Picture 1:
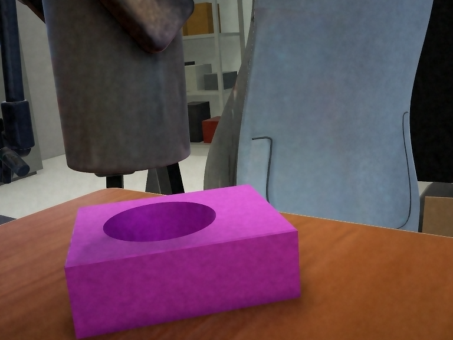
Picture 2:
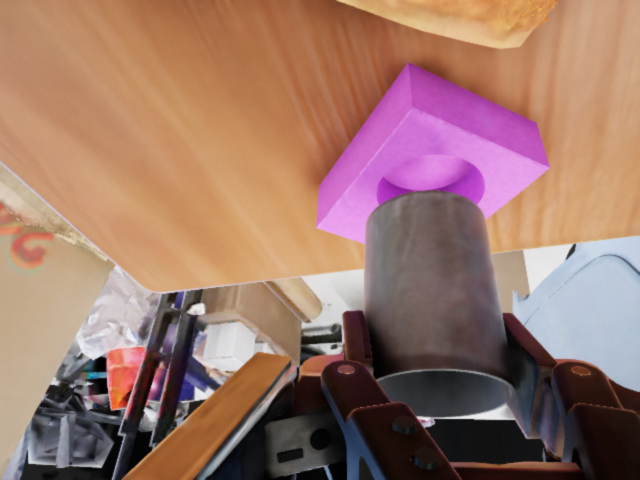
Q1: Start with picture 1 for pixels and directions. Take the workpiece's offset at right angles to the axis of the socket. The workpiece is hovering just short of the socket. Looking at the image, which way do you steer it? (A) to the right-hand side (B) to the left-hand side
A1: A
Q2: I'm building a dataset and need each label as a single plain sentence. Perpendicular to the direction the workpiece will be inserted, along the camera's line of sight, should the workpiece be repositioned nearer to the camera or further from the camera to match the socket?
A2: It should be repositioned further from the camera.
